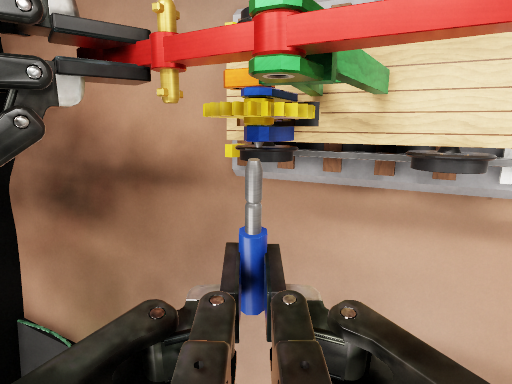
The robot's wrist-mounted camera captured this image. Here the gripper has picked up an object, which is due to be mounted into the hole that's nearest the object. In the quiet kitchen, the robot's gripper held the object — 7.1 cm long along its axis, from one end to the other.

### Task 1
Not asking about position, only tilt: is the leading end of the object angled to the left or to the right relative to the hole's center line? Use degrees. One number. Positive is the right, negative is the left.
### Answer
1

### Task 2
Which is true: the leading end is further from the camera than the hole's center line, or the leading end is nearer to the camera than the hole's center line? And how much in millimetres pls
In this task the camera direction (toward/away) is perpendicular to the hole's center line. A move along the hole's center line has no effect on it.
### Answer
Unclear from this view: probably between 2.0 mm nearer and 9.0 mm further. A closer look or another angle would help.

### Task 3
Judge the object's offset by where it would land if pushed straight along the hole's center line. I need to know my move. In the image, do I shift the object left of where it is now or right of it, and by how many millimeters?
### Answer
Right of it, 8.8 mm

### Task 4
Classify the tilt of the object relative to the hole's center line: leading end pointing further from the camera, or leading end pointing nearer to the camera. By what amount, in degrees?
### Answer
Nearer, 11°

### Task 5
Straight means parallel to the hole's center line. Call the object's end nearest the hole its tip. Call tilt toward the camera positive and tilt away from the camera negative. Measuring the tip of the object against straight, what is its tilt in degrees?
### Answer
+11°

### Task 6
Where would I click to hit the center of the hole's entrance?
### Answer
[278, 76]

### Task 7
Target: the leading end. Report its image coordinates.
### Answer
[254, 159]

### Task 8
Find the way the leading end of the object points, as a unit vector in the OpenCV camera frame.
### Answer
[0.02, -0.93, -0.37]

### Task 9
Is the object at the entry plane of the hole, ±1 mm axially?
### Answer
No

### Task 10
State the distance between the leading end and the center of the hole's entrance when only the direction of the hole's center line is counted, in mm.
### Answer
31.1 mm

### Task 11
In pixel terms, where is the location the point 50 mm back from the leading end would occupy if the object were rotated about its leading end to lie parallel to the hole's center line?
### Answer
[253, 279]

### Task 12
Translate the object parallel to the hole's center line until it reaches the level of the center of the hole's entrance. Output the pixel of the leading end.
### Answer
[254, 75]

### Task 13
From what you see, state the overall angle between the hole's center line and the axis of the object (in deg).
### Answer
11°
